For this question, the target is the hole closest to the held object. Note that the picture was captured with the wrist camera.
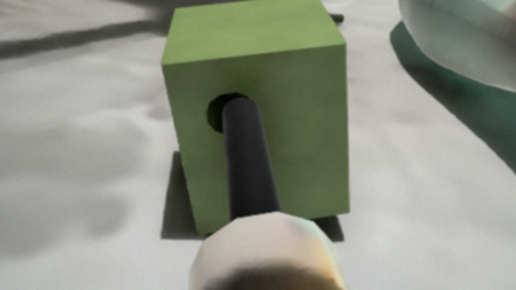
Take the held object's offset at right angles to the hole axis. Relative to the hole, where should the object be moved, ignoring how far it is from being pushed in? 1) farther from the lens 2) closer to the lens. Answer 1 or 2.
1
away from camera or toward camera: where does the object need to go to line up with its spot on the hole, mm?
away from camera, 4 mm
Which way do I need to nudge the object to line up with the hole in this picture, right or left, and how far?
Left, 2 mm
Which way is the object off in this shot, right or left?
It's off to the right.
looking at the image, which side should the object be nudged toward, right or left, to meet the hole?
left
